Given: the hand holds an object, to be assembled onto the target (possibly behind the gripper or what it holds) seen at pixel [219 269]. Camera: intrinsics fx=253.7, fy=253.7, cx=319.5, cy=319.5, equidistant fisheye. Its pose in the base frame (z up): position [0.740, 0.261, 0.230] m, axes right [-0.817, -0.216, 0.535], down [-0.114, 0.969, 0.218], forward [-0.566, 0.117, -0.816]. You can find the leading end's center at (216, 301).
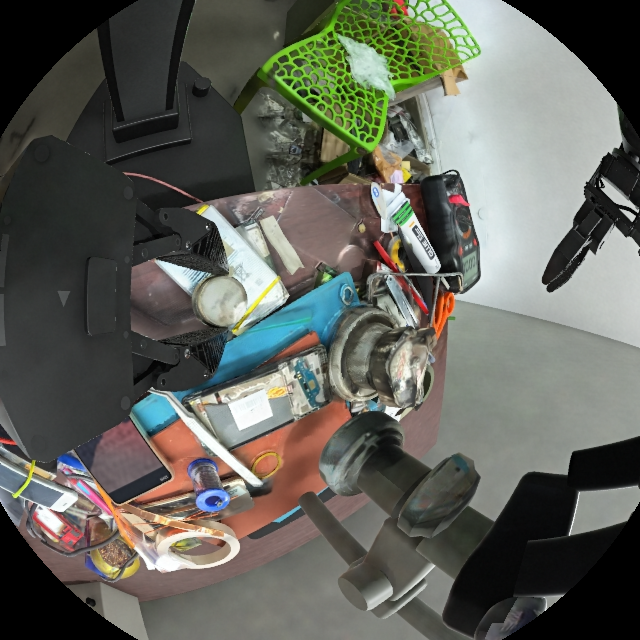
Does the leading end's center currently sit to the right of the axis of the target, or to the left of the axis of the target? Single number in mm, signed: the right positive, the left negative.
-6.4
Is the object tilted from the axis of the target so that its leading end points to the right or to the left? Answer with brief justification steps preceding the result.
Leading end at (216, 301)
20 mm back along its center line: (224, 301)
If it were straight, that would be at (221, 305)
The difference has a component of 3.6 px to the right
At about 1.31 px/mm, that's 3.6 / 1.31 = 2.7 mm
Its rear end leans asin(2.7 / 20) = 8° that way, so its leading end points to the left
Answer: left
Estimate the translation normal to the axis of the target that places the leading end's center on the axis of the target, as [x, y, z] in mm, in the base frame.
[0.2, -25.7, 0.0]
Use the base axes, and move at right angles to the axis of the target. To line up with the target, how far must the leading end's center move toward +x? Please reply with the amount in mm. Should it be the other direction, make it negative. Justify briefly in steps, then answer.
Move to the right ≈ 6.4 mm, along [-0.97, -0.26, 0.00]
Move toward the bottom of the picture ≈ -24.9 mm, along [-0.26, 0.97, 0.00]
x: 6.4 × -0.97 + -24.9 × -0.26 = 0.3 mm
Answer: 0.3
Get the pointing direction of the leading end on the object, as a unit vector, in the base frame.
[0.10, 0.17, -0.98]
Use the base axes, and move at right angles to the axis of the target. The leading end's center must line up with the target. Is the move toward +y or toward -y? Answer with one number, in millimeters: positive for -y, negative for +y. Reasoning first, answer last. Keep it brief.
Move to the right ≈ 6.4 mm, along [-0.97, -0.26, 0.00]
Move toward the bottom of the picture ≈ -24.9 mm, along [-0.26, 0.97, 0.00]
y: 6.4 × -0.26 + -24.9 × 0.97 = -25.8 mm
Answer: 25.8
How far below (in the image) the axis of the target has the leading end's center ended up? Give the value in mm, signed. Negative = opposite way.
24.9
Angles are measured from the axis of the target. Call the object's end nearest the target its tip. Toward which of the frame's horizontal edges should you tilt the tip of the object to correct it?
Toward the top edge
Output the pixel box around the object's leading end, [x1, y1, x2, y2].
[191, 275, 240, 327]
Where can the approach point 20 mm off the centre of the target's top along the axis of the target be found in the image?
(224, 270)
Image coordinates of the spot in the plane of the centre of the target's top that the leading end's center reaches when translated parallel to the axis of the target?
(214, 299)
